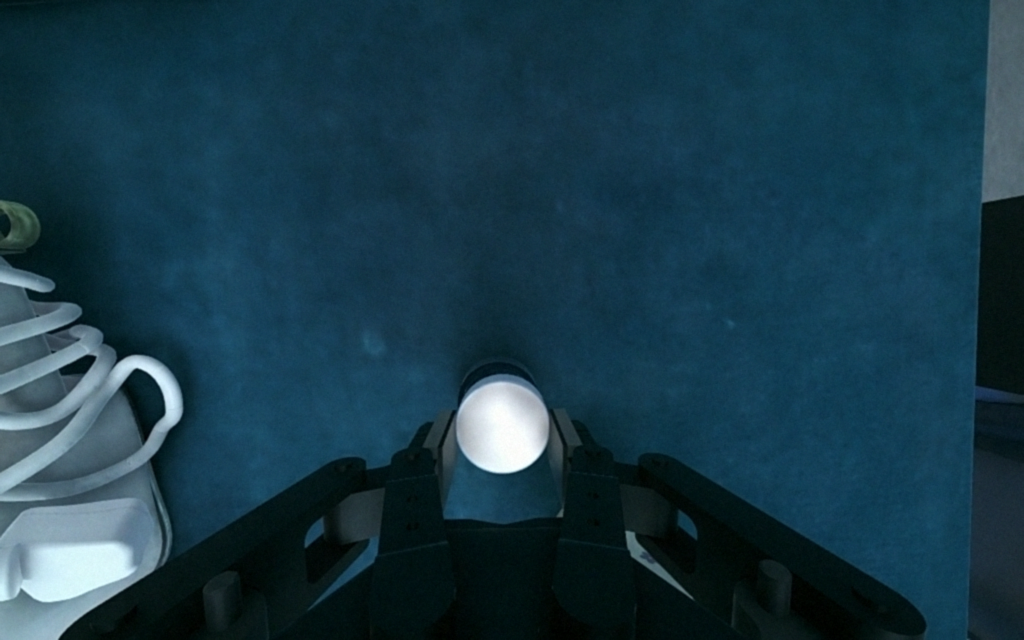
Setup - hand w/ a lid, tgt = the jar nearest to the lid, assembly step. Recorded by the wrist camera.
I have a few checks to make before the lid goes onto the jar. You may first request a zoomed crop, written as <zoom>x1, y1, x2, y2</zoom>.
<zoom>440, 340, 580, 480</zoom>
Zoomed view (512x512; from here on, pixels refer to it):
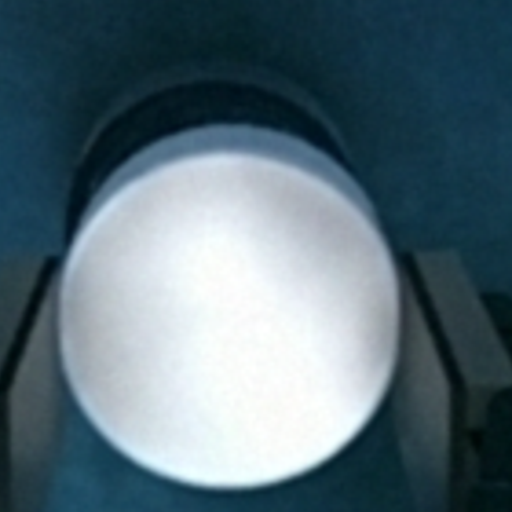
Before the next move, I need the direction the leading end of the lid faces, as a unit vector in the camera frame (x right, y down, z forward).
[-0.02, -0.08, 1.00]
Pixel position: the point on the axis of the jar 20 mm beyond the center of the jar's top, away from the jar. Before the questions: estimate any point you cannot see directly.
(214, 315)
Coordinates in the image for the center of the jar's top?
(214, 257)
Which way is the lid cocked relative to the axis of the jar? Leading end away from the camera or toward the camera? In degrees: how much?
Away, 0.4°
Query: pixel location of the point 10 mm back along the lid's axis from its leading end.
(230, 314)
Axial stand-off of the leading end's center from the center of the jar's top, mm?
9 mm
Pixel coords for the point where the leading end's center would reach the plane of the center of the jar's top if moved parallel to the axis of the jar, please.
(229, 260)
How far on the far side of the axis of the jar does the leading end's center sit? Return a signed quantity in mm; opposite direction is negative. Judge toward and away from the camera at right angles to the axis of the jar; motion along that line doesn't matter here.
0
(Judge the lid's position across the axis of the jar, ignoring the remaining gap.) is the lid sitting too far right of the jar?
yes
